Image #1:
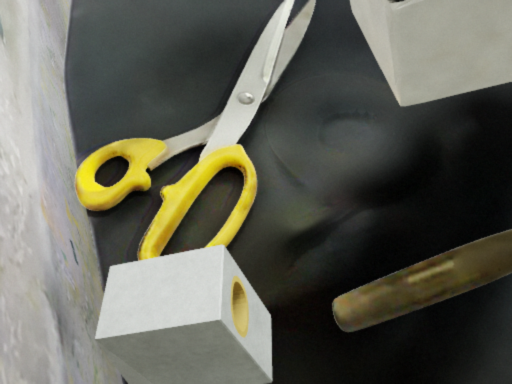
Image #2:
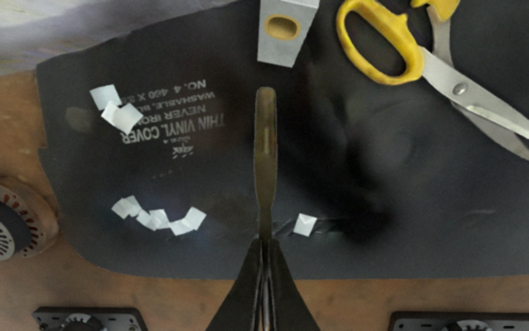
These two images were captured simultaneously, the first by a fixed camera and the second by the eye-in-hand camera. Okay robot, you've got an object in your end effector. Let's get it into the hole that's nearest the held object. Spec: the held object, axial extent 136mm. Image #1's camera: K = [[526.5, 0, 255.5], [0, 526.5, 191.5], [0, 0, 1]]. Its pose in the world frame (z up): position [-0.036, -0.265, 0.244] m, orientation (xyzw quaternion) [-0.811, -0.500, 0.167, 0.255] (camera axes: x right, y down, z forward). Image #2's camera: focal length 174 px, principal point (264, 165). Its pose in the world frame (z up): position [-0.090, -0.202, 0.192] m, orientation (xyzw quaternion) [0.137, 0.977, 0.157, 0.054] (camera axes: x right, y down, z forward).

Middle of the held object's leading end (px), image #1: (336, 317)
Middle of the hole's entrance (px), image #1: (240, 306)
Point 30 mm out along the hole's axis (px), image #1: (326, 292)
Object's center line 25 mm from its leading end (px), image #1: (406, 290)
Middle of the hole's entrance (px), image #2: (282, 28)
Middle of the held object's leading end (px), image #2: (265, 90)
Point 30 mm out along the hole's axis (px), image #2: (273, 81)
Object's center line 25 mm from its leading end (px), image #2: (265, 128)
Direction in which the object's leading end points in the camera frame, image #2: [0.01, -0.99, 0.15]
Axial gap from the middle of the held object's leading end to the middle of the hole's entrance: 31 mm
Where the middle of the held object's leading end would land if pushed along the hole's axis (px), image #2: (273, 41)
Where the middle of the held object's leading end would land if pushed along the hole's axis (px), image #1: (251, 330)
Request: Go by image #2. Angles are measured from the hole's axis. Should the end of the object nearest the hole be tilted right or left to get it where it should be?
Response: right
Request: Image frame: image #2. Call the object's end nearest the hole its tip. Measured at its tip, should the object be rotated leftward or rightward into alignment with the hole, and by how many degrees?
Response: Rightward, 8°
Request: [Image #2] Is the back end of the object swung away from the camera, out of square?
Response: No
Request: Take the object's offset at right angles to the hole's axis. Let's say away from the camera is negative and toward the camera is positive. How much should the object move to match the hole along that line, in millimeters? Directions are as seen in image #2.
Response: +12 mm
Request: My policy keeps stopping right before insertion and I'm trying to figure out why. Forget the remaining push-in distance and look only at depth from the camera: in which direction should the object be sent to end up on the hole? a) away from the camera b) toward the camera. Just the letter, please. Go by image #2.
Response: b
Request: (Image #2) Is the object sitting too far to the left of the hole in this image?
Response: Yes
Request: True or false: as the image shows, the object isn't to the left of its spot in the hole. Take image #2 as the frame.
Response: False
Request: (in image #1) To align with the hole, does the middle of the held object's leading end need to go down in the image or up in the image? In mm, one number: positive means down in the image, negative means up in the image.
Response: -9
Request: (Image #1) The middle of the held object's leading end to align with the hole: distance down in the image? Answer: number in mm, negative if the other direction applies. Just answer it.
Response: -9
